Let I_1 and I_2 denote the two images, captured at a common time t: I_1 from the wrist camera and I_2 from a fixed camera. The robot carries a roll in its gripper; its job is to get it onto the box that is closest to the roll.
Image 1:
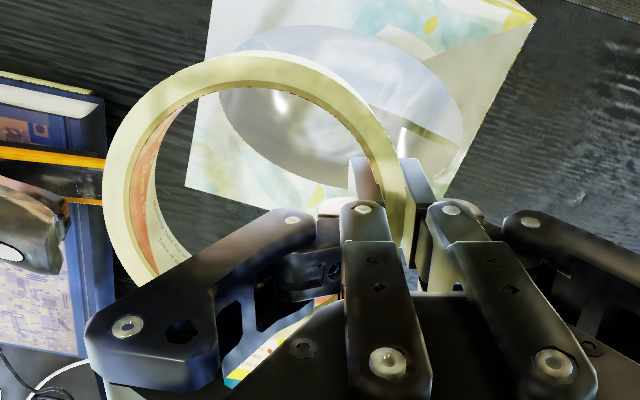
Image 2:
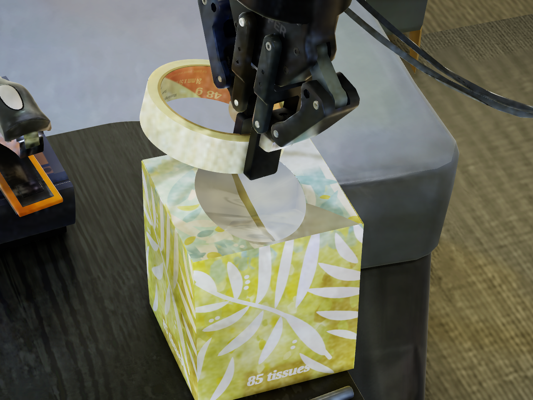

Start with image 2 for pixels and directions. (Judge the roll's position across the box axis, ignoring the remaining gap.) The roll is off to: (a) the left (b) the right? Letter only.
a
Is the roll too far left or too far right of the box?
left
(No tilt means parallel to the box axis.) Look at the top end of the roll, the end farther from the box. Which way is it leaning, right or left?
Right
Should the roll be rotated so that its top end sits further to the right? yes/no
no
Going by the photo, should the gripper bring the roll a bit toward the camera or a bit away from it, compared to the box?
A bit toward the camera, 13.2 mm.
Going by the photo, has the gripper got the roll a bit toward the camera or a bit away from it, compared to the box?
A bit away from the camera, 13.2 mm.
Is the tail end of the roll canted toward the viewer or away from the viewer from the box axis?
away
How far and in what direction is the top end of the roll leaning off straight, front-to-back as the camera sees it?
3.7° away from the camera
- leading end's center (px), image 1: (262, 187)
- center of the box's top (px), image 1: (336, 114)
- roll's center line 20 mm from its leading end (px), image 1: (256, 208)
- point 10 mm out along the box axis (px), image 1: (335, 125)
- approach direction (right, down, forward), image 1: [0.08, -0.56, 0.82]
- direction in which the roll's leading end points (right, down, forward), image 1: [0.00, -0.35, 0.94]
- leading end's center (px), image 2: (212, 131)
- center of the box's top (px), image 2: (249, 190)
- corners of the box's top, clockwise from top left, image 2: (142, 158), (301, 125), (363, 224), (192, 263)
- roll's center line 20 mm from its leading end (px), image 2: (219, 104)
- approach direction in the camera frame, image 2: [0.00, 0.78, 0.62]
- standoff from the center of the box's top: 3.80 cm
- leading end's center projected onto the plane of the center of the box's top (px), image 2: (213, 178)
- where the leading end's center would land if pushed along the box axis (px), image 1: (279, 138)
